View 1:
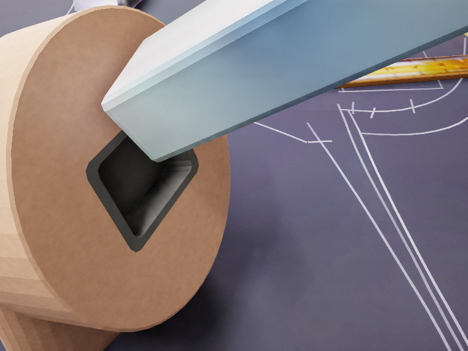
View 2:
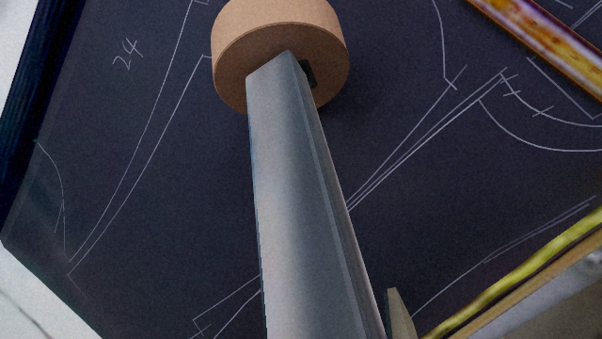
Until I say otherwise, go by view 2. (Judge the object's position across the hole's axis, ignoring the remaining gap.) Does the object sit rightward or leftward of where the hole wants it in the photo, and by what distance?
Leftward, 5.7 mm
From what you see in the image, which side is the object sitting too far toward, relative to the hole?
The left
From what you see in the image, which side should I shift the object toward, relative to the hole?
The right
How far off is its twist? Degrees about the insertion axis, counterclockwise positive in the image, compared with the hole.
+8
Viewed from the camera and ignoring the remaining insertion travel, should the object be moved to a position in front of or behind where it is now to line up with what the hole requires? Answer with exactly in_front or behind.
behind
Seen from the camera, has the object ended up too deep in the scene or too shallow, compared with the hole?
Too shallow
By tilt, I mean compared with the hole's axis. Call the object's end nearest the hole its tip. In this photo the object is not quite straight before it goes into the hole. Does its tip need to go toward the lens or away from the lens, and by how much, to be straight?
Toward the lens, 15°
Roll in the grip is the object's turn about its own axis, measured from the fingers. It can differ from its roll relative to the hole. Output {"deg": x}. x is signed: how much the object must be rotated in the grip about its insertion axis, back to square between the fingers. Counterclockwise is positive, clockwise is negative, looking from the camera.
{"deg": 2}
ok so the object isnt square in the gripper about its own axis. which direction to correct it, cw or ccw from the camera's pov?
ccw
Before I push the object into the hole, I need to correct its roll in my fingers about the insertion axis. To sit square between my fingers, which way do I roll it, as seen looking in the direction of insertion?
Counterclockwise
